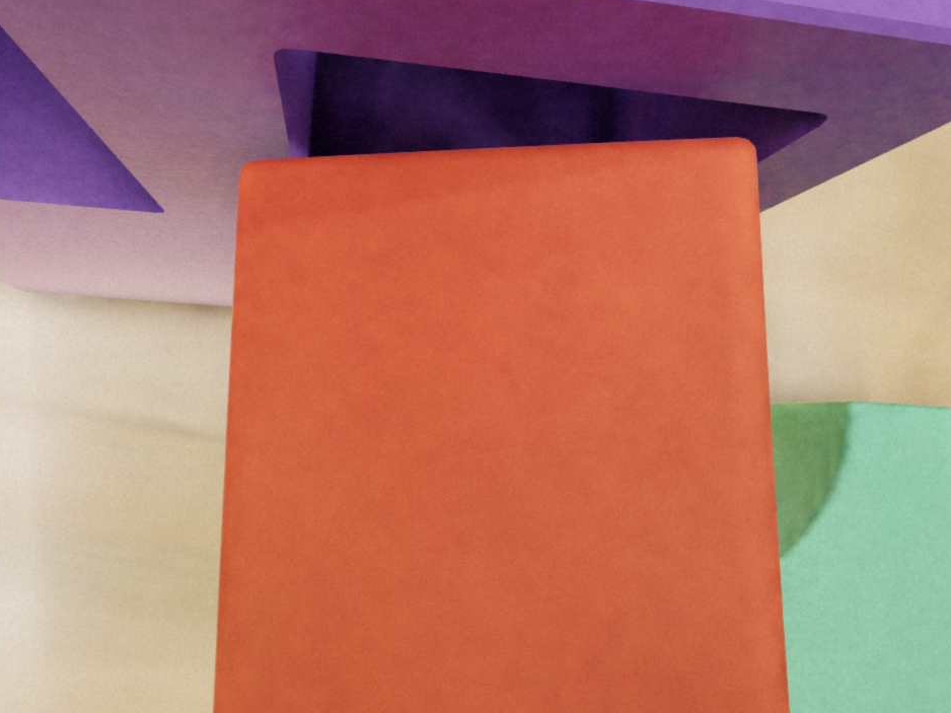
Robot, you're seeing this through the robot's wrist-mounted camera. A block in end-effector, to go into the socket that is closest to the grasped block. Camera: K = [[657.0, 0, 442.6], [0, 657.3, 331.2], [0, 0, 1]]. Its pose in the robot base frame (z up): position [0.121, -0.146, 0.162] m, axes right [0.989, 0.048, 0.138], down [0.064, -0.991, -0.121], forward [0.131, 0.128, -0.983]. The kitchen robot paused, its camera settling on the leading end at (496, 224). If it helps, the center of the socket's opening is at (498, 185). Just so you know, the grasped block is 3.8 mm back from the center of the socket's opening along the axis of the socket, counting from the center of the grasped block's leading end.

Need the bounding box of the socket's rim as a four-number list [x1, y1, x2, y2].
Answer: [265, 44, 837, 252]
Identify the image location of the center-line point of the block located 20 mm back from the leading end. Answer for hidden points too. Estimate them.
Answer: (495, 430)
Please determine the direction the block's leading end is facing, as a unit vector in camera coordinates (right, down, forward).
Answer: [0.01, -0.99, 0.14]
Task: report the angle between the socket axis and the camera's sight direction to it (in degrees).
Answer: 69.9
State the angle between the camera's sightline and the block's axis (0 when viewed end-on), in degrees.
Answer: 72.4
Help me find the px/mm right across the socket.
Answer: 10.2
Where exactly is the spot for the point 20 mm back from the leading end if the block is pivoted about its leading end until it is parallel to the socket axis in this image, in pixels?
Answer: (488, 430)
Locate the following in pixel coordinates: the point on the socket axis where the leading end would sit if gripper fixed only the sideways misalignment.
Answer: (497, 223)
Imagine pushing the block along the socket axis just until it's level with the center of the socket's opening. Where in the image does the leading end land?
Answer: (497, 186)
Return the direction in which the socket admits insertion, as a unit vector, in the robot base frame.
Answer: [0.00, 1.00, 0.00]
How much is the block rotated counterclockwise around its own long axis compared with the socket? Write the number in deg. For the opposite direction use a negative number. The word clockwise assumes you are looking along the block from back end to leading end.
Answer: +16.3
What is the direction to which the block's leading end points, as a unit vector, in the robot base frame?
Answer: [-0.03, 1.00, -0.02]
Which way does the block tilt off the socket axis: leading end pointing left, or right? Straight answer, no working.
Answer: left
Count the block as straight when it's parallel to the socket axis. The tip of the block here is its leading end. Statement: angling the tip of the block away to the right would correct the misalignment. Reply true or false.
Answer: true
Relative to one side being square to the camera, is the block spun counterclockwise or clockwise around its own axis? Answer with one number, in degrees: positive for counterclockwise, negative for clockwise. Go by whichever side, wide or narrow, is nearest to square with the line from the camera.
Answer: +3.2
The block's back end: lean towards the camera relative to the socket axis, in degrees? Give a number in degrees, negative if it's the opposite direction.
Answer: +0.8
